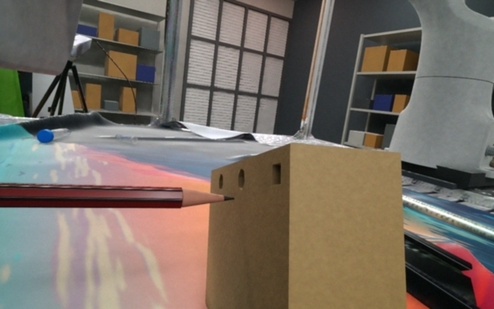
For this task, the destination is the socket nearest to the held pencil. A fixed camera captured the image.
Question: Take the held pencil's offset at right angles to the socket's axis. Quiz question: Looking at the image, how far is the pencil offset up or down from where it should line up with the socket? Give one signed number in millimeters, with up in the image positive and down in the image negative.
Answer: -7.1 mm
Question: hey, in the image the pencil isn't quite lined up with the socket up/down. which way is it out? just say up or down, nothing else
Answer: down
